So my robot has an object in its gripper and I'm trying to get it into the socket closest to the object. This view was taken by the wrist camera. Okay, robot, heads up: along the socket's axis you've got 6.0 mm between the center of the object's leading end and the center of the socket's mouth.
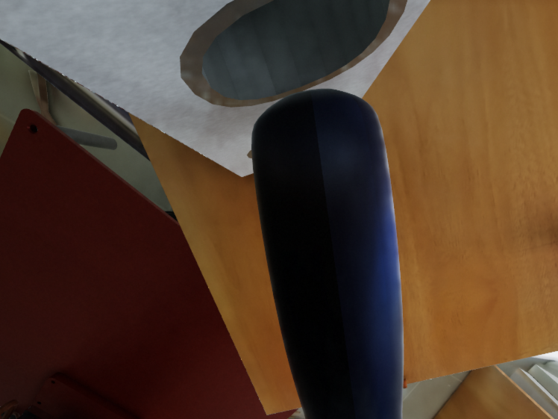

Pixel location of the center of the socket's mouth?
(296, 54)

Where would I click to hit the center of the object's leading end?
(309, 98)

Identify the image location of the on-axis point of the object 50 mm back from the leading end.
(341, 315)

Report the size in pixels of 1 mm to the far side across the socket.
2.6

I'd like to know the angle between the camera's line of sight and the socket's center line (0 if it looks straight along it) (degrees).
69 degrees

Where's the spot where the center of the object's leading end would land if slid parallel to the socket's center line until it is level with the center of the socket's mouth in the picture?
(299, 65)

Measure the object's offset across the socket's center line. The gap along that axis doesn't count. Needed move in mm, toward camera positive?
5.0 mm

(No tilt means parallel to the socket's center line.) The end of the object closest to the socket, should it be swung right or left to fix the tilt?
It should be swung left.

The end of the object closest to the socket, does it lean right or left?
It leans right.
